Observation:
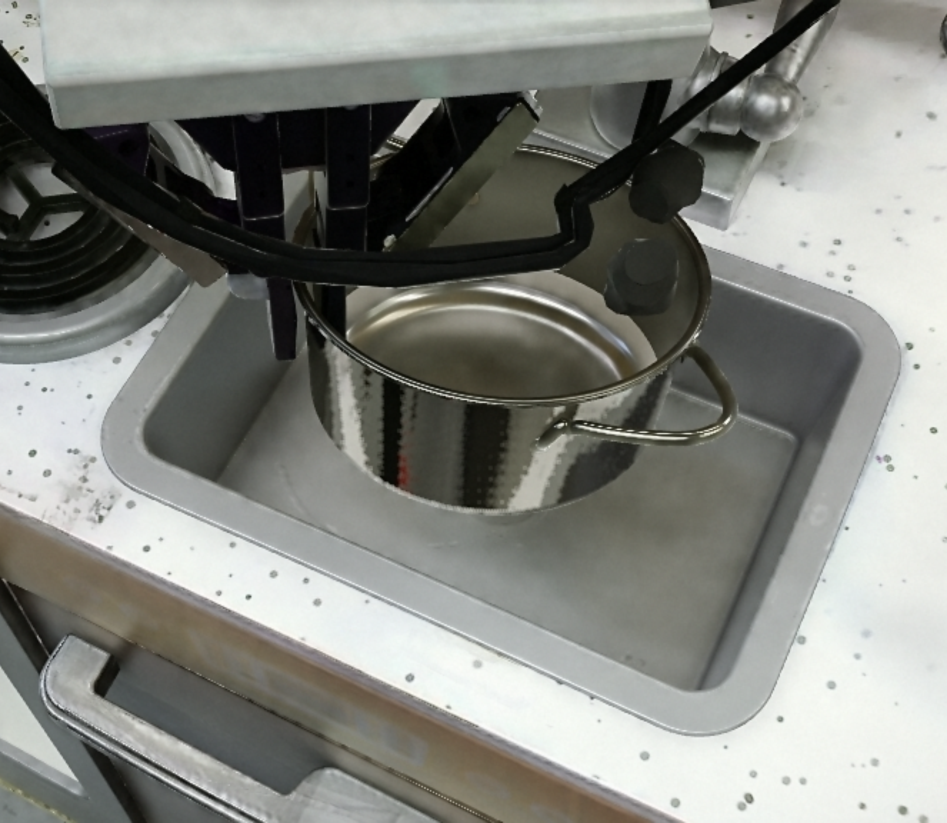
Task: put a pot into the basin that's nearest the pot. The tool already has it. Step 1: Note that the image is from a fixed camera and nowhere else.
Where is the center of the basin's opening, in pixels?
x=503, y=388
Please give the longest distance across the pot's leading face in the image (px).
304 px
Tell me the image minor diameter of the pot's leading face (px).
208 px
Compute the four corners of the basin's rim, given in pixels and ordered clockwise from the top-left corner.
x=333, y=137, x=875, y=334, x=719, y=706, x=123, y=443
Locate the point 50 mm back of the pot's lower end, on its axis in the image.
x=497, y=287
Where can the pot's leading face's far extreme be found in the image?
x=482, y=303
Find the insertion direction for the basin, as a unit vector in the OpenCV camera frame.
[0.04, 0.53, 0.85]
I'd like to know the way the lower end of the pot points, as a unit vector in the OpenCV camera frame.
[-0.06, 0.72, 0.70]
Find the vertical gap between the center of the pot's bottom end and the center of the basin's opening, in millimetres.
30 mm
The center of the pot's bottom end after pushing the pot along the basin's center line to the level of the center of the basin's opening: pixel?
x=481, y=446
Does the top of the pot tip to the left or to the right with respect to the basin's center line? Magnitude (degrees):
Right, 5°
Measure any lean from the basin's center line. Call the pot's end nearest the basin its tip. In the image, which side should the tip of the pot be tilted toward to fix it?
Right
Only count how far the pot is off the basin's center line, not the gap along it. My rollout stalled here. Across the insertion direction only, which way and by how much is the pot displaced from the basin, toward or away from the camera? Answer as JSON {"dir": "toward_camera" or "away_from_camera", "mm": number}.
{"dir": "toward_camera", "mm": 25}
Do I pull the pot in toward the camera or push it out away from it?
Push it out away from the camera, 25 mm.
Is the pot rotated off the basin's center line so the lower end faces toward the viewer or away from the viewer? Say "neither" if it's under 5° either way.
Toward
